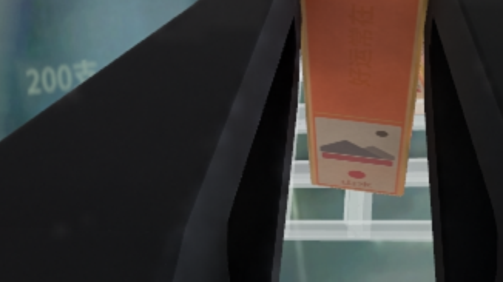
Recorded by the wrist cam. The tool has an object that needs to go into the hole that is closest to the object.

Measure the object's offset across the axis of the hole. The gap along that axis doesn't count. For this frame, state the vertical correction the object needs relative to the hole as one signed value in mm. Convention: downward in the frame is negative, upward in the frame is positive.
+4 mm
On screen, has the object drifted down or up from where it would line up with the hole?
Down
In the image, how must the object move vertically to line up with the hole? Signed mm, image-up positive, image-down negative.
+4 mm
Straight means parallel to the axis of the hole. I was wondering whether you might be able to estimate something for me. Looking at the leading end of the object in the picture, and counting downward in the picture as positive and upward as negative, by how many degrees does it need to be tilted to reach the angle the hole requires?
-4°
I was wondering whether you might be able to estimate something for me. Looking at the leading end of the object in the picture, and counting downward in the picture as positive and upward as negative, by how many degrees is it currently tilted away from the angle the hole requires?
+4°
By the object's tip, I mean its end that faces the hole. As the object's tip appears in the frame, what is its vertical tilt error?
Tip tilted down
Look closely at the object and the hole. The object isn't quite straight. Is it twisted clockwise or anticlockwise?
clockwise
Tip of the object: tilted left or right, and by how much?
Left by 14°
